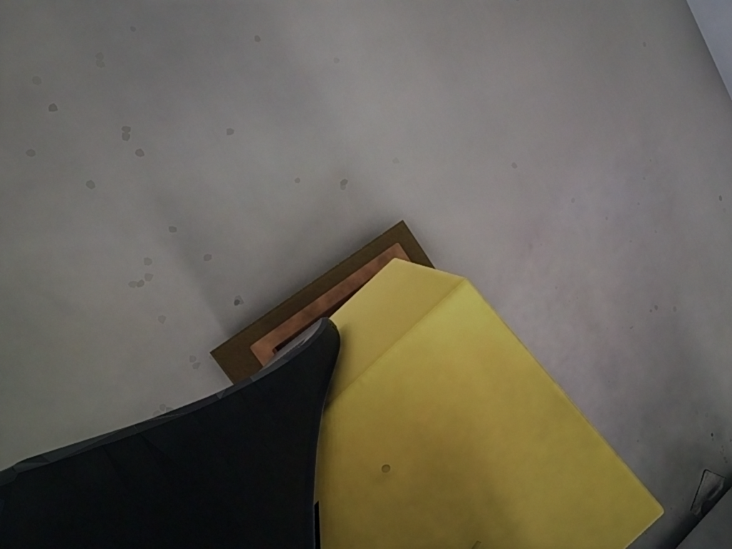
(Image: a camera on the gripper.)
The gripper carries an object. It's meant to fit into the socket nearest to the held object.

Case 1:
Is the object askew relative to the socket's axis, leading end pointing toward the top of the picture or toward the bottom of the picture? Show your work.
Leading end at (388,376)
50 mm back along its center line: (431,486)
If it were straight, that would be at (459,443)
The difference has a component of 43.0 px toward the bottom of the picture
At about 5.25 px/mm, that's 43.0 / 5.25 = 8.2 mm
Its rear end leans asin(8.2 / 50) = 9° that way, so its leading end points toward the top of the picture
=> Up

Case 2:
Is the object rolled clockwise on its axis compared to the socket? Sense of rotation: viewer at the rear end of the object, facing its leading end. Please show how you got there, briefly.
Across its leading end, its midline runs from (326,434) to (450,319)
Matched to the socket, that would run from (318,425) to (458,329)
So it's rolled about 8° anticlockwise
=> No

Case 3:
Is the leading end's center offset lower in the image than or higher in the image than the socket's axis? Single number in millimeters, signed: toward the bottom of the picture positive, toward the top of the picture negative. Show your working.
Leading end at (388,376), socket at (378,364)
Gap along the axis ≈ 17.8 mm
Pushed straight in, it lands at (376,365)
Its miss has a component of 1.3 px toward the bottom of the picture
Scale that way ≈ 2.49 px/mm
Offset = 1.3 / 2.49 = 0.5 mm
=> 0.5

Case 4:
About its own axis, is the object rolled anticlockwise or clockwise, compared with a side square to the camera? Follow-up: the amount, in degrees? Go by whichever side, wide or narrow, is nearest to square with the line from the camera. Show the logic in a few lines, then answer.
Across its leading end, its midline runs from (326,434) to (450,319)
Square to the camera, that would run from (309,409) to (465,344)
So it's rolled about 21° anticlockwise
=> 21° anticlockwise

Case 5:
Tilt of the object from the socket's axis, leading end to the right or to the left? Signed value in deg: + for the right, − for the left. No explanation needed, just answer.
6

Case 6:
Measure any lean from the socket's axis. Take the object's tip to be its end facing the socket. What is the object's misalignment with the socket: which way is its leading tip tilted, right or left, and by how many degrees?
Right, 6 degrees
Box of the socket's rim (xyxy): [270, 260, 473, 473]
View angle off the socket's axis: 19°
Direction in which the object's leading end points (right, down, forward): [-0.10, -0.11, 0.99]
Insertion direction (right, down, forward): [-0.21, 0.05, 0.98]
